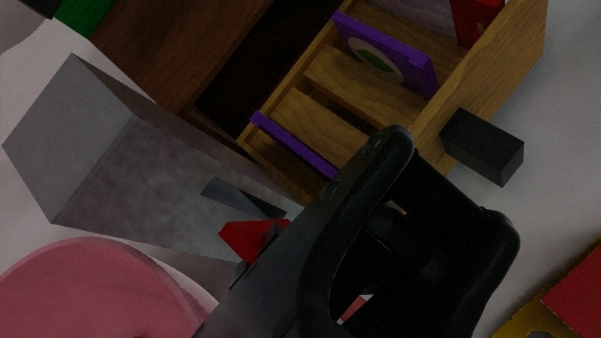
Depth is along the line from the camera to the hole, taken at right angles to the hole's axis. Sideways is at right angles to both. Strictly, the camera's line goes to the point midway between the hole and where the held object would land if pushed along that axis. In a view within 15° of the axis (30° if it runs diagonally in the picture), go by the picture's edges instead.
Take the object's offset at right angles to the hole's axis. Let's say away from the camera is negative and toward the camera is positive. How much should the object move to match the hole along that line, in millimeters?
+2.7 mm
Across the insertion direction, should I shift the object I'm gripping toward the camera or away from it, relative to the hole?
I should shift it toward the camera.
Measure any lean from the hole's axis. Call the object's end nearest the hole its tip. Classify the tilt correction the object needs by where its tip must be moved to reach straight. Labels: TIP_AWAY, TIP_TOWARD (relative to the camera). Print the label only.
TIP_AWAY
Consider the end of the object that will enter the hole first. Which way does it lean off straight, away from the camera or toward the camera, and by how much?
Toward the camera, 13°
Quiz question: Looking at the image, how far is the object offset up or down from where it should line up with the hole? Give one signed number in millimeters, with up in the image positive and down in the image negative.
-3.2 mm
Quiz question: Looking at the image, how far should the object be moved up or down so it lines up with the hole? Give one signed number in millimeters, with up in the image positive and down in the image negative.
+3.2 mm
